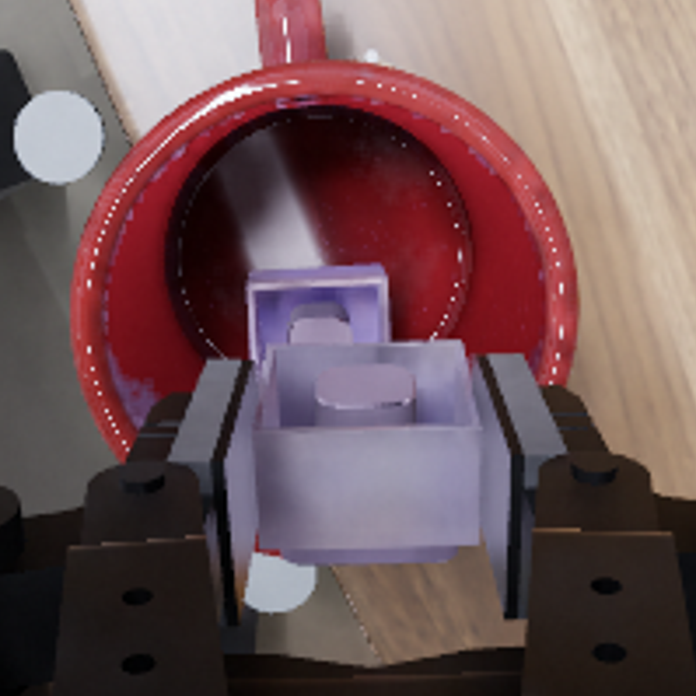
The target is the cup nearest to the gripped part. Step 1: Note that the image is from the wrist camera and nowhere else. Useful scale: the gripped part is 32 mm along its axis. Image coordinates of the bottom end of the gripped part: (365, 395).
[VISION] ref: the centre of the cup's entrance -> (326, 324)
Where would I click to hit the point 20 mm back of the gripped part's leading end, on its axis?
(367, 452)

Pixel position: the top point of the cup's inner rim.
(324, 89)

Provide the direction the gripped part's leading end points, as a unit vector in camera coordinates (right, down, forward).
[-0.05, -0.31, 0.95]

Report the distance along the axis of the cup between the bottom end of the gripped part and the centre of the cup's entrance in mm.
Unclear from nearly end-on: about 8 to 28 mm. A look from the side would settle it.

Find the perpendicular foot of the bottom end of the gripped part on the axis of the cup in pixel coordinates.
(329, 343)

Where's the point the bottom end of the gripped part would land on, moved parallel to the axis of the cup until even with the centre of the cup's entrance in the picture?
(360, 372)

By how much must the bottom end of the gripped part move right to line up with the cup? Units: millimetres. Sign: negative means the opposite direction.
-6.0

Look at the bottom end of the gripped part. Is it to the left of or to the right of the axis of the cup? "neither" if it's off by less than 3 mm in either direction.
right

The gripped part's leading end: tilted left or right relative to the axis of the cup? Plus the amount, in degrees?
3° right

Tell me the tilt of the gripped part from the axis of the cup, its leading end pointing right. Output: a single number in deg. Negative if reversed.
3

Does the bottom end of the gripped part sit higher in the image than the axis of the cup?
no

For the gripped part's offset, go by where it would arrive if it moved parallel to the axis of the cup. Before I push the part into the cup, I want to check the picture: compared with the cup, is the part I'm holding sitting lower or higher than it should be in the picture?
lower

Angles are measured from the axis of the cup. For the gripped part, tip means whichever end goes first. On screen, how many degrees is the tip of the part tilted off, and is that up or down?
9°, up

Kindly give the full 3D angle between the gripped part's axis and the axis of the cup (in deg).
9
